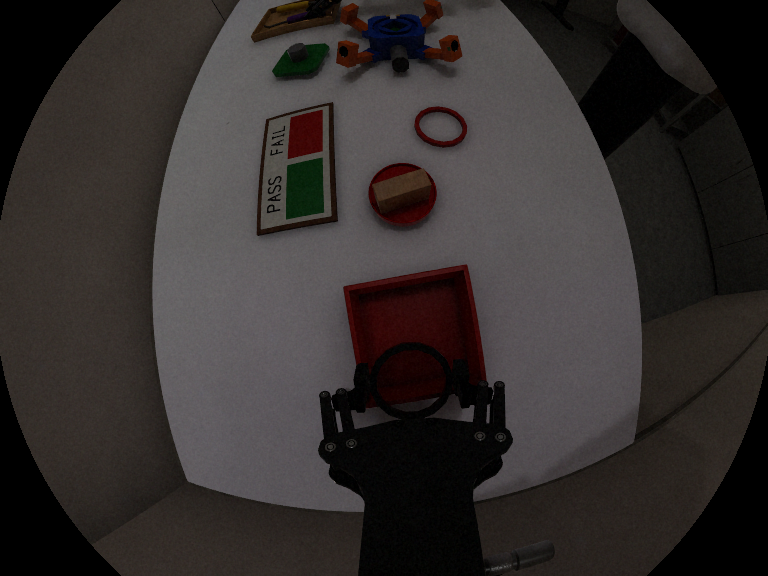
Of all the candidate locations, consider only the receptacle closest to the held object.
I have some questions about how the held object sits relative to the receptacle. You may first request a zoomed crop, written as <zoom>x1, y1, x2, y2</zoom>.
<zoom>190, 160, 570, 540</zoom>
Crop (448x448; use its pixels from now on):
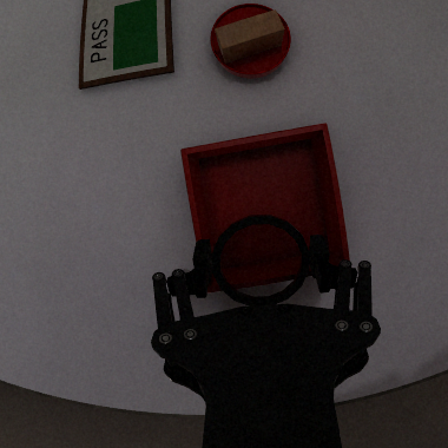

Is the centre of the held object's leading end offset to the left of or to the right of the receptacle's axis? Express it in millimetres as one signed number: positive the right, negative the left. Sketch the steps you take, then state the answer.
Leading end at [260, 260], receptacle at [267, 210]
Gap along the axis ≈ 5.7 mm
Pushed straight in, it lands at [260, 258]
Its miss has a component of 6.6 px to the left
Scale that way ≈ 1.67 px/mm
Offset = 6.6 / 1.67 = 4.0 mm
So: -4.0

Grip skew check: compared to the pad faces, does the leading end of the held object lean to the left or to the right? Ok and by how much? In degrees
Can't tell exactly from this view: probably between 5° left and 24° right. A closer look or another angle would help.

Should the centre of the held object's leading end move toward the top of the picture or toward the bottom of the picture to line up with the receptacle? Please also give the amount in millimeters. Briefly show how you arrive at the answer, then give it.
Leading end at [260, 260], receptacle at [267, 210]
Gap along the axis ≈ 5.7 mm
Pushed straight in, it lands at [260, 258]
Its miss has a component of 47.7 px toward the bottom of the picture
Scale that way ≈ 1.63 px/mm
Offset = 47.7 / 1.63 = 29.3 mm
So: 29.3 mm up

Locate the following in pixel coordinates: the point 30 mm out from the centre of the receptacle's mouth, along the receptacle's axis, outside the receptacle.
[270, 216]

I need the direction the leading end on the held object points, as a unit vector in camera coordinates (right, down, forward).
[0.07, 0.02, 1.00]

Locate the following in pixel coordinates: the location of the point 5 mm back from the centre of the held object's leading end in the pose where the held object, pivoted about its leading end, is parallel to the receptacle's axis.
[260, 262]

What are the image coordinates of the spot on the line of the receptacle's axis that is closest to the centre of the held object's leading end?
[268, 211]
